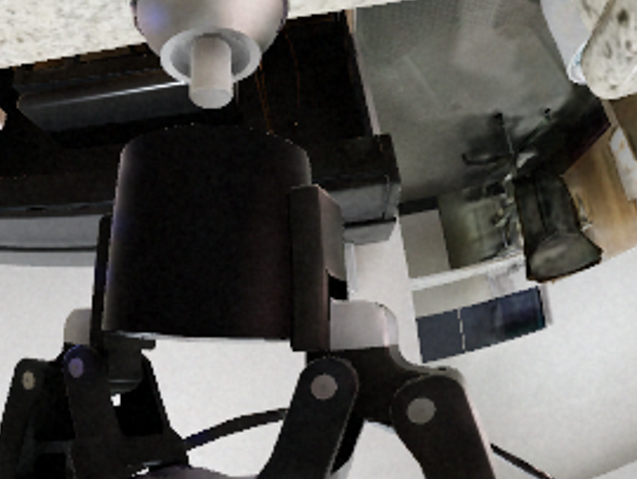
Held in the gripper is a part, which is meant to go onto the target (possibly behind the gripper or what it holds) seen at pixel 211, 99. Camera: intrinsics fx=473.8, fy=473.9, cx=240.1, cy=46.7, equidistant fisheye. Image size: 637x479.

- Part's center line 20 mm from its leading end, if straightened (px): (217, 237)
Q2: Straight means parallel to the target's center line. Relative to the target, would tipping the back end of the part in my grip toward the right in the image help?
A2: Yes
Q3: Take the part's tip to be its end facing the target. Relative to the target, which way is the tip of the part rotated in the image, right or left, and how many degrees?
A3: Right, 3.9 degrees
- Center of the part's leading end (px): (214, 166)
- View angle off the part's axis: 67.8°
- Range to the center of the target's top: 13.3 cm
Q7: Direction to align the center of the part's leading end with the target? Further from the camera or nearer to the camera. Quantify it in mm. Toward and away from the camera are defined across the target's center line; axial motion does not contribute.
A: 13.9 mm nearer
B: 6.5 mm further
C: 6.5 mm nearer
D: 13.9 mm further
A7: C
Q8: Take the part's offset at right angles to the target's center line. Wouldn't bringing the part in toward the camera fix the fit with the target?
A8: Yes
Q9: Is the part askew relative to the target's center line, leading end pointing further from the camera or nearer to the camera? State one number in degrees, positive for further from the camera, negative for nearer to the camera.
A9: -0.7
